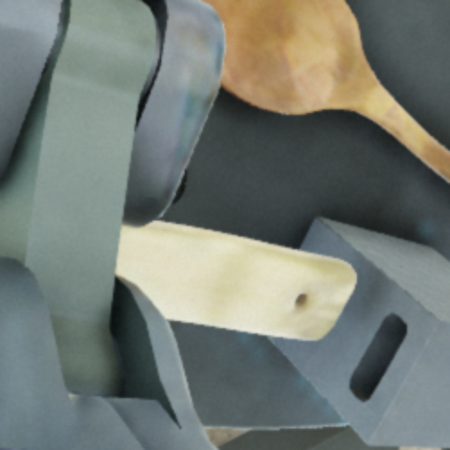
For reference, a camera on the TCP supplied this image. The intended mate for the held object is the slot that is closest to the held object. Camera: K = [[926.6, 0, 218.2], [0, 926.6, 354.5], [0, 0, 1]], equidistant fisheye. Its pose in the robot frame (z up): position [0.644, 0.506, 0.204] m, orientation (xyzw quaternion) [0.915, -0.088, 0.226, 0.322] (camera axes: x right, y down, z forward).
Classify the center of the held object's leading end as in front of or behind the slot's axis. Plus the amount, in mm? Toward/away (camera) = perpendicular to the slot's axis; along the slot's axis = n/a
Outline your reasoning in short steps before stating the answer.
Leading end at (339, 302), slot at (377, 357)
Gap along the axis ≈ 15.1 mm
Pushed straight in, it lands at (375, 309)
Its miss has a component of 10.1 px away from the viewer
Scale that way ≈ 2.5 px/mm
Offset = 10.1 / 2.5 = 4.0 mm
=> Behind, 4.0 mm
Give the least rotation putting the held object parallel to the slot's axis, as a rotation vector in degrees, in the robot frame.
[-3, -5, 1]
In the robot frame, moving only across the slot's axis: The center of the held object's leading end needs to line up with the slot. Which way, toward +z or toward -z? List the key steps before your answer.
Move toward the bottom of the picture ≈ 13.8 mm, along [-0.42, -0.80, 0.44]
Move away from the viewer ≈ -4.0 mm, along [-0.20, -0.39, -0.90]
z: 13.8 × 0.44 + -4.0 × -0.9 = 9.7 mm
=> +z
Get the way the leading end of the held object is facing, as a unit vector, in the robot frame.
[0.87, -0.48, -0.10]
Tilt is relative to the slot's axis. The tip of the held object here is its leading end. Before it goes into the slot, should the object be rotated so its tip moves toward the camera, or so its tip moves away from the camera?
It should be rotated so its tip moves toward the camera.
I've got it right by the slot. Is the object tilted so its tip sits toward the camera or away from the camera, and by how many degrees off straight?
Tip away from the camera, 5°
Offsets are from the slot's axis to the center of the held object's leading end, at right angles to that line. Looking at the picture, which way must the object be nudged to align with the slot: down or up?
Down
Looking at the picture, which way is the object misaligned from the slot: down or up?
Up
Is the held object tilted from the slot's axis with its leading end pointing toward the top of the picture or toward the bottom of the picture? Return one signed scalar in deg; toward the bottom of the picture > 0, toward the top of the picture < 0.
-1
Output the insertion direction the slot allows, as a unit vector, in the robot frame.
[0.88, -0.47, 0.00]
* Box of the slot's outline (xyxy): [350, 313, 406, 401]
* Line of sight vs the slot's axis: 43°
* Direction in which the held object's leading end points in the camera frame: [0.73, 0.05, 0.68]
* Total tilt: 6°
